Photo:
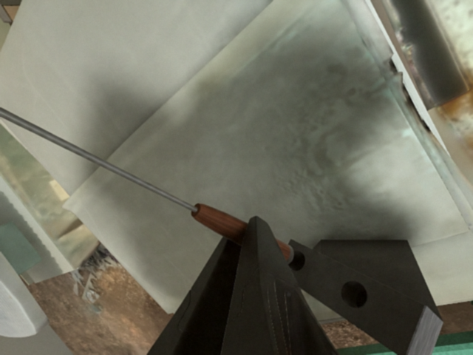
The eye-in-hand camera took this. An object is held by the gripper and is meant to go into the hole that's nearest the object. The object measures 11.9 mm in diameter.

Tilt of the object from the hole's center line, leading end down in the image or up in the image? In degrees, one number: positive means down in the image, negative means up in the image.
-3
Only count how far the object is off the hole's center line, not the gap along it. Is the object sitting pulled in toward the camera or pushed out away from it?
Pulled in toward the camera, 4.2 mm.
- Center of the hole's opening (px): (296, 260)
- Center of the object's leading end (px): (286, 255)
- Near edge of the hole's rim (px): (303, 265)
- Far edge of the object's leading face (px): (279, 251)
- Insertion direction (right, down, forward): [0.65, 0.50, 0.57]
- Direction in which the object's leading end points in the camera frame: [0.66, 0.46, 0.59]
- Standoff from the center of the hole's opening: 16.8 mm
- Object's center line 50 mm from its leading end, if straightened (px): (230, 221)
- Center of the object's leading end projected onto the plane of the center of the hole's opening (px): (300, 264)
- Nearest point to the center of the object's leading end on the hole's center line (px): (281, 252)
